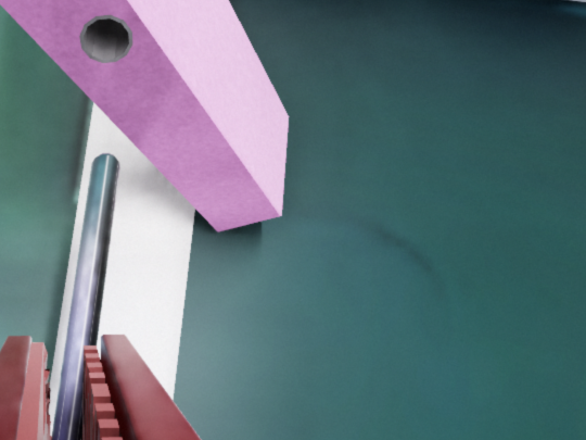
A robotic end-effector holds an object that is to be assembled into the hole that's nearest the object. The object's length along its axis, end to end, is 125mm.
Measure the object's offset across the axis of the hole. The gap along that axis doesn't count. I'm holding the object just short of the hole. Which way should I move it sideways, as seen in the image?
Left.
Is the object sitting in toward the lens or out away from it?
out
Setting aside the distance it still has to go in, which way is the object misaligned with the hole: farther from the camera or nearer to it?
Farther
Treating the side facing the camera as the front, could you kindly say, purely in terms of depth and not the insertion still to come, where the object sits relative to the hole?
Behind it
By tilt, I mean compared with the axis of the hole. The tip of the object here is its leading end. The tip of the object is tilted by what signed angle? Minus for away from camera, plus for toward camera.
-4°
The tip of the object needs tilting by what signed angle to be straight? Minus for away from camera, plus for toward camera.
+4°
